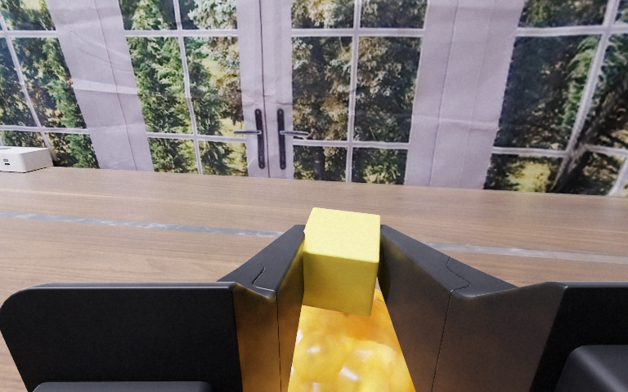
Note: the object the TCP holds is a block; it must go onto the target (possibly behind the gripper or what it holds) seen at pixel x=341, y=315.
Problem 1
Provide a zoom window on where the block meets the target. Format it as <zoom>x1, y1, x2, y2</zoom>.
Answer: <zoom>250, 190, 420, 360</zoom>
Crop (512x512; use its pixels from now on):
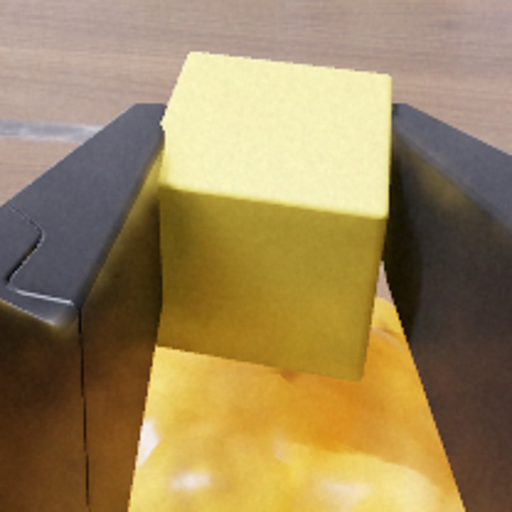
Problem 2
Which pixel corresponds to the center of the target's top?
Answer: (275, 376)
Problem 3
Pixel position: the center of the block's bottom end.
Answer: (265, 283)
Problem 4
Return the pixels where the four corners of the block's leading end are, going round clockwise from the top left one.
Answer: (187, 202), (371, 229), (362, 386), (142, 346)
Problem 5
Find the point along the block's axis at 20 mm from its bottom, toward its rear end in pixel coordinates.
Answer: (273, 154)
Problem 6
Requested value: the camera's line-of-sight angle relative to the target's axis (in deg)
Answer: 49°
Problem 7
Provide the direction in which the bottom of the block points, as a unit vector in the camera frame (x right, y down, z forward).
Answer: [-0.01, 0.86, 0.50]
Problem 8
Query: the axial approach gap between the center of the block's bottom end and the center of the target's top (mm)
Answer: 11.3 mm
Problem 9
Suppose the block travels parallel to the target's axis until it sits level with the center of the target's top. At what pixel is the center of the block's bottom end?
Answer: (262, 359)
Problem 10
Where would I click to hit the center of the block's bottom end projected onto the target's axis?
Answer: (278, 299)
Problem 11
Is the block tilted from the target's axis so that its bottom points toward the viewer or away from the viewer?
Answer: Away
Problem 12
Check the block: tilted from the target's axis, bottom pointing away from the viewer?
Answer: Yes
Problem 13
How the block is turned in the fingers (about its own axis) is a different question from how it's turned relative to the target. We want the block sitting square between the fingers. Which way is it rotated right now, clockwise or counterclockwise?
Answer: Right now it's rotated clockwise, by 12°.
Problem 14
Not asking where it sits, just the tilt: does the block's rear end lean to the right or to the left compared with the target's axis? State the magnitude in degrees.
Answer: Right, 1°
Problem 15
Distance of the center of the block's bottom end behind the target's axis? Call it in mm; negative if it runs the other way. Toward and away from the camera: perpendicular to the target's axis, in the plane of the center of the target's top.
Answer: 2.9
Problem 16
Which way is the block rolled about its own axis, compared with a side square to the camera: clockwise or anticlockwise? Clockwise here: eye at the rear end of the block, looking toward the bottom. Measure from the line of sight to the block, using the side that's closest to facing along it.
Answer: Clockwise
